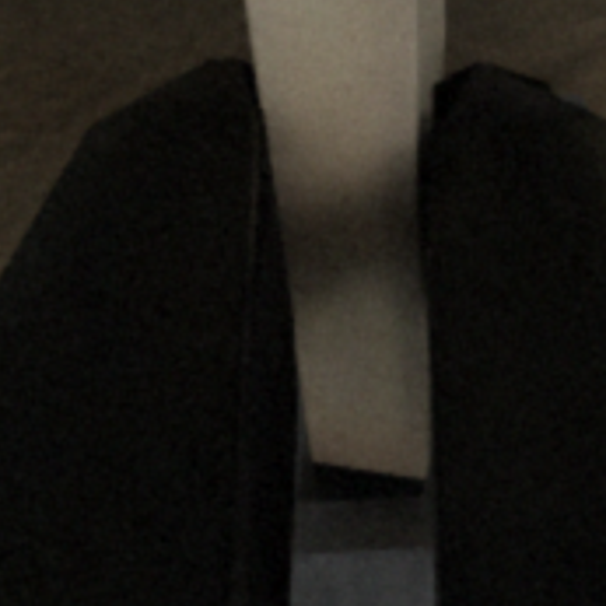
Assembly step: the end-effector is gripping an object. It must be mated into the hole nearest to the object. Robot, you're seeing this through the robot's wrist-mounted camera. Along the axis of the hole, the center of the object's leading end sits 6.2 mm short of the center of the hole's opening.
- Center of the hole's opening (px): (364, 447)
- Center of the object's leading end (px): (381, 410)
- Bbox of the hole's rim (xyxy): [297, 397, 426, 503]
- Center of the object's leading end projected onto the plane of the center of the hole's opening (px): (385, 468)
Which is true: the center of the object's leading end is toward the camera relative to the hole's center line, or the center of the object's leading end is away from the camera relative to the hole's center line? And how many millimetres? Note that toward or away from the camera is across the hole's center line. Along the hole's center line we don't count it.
Toward, 2.7 mm
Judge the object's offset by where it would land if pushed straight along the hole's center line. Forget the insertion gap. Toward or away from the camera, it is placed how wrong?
Too much toward the camera
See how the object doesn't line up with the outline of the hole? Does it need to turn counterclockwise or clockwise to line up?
counterclockwise
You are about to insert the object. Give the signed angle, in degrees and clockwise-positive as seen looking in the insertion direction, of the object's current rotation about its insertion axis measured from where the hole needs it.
+11°
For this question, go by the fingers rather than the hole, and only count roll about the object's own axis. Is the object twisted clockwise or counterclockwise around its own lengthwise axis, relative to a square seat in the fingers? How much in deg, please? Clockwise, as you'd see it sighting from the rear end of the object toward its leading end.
Clockwise, 12°
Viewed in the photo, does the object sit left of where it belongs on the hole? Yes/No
No
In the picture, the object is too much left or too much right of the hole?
Too much right
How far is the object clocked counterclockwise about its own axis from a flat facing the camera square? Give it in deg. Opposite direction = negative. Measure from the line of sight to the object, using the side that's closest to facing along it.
-15
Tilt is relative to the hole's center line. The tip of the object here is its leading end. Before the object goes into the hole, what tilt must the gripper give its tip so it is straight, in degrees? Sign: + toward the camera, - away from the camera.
+20°
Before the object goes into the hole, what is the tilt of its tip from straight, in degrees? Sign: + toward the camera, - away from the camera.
-20°
